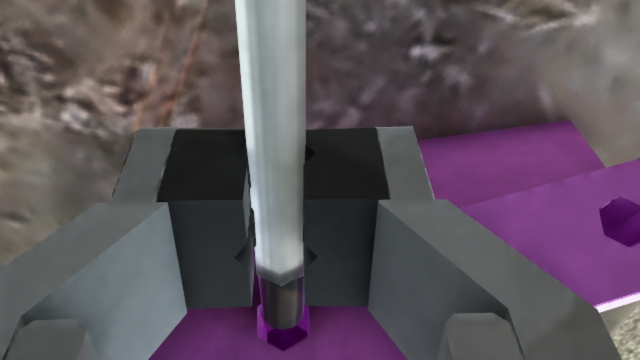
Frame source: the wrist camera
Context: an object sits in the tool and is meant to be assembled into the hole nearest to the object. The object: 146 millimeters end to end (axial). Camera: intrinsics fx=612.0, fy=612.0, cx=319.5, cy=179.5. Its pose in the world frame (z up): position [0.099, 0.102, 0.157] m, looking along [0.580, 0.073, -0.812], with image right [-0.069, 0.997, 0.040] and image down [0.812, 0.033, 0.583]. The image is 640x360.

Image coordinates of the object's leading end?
(283, 316)

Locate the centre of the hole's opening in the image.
(283, 320)

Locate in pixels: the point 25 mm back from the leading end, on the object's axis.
(279, 206)

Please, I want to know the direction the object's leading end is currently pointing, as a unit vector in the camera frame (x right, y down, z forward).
[-0.02, 0.76, 0.66]

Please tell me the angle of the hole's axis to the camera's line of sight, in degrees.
9

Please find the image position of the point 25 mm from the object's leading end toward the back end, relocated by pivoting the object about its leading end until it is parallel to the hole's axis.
(277, 282)

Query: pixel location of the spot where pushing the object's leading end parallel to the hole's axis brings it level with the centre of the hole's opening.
(283, 319)

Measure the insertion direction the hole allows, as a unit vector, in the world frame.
[0.84, 0.05, -0.53]

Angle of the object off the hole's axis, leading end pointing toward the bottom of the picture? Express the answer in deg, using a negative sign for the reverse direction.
27

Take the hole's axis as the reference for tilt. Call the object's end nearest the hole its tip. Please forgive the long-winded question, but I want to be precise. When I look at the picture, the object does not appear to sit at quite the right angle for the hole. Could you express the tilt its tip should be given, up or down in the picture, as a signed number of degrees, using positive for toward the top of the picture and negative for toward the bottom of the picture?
+27°

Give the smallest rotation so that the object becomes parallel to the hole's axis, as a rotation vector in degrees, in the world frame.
[-2, 27, 0]

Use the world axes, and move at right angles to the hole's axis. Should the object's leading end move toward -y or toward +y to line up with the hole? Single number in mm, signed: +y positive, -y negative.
-0.1

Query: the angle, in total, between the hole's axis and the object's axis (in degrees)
27

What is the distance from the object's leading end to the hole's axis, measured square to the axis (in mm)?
0.2
